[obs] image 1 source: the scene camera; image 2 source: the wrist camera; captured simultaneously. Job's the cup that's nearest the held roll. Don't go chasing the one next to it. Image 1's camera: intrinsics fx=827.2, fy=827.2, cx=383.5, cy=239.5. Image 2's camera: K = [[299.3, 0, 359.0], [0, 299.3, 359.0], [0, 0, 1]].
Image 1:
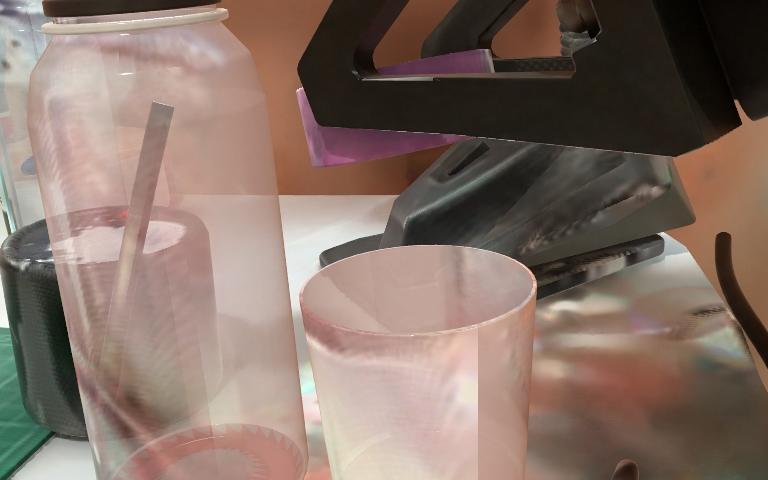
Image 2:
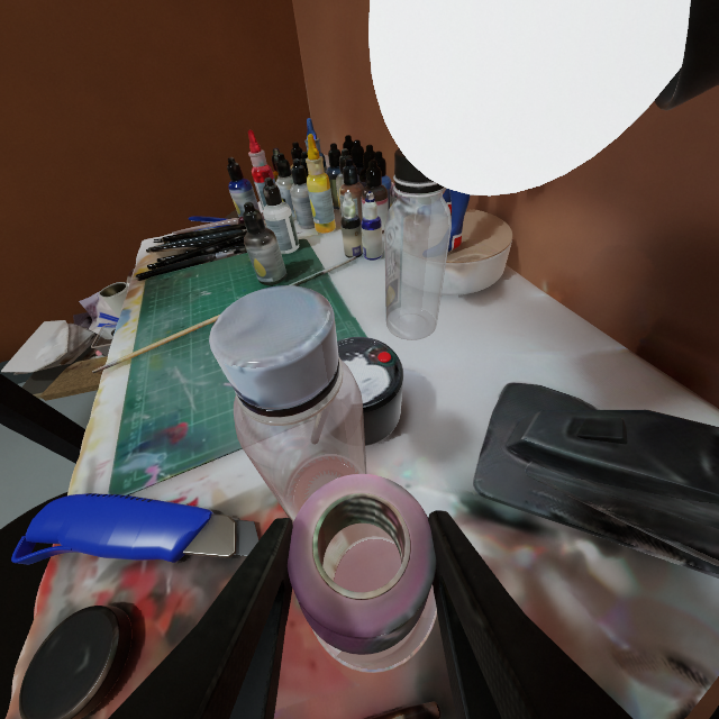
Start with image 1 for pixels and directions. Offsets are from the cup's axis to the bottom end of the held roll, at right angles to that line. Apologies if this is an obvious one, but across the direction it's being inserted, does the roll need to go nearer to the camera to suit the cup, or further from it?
further
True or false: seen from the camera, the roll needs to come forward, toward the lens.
False
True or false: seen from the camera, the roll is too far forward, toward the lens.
True
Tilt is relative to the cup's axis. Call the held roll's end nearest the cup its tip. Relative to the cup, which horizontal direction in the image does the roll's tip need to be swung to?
Left
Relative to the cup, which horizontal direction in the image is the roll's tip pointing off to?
Right
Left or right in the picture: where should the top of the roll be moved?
Right
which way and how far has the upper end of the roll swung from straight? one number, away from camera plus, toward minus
+10°
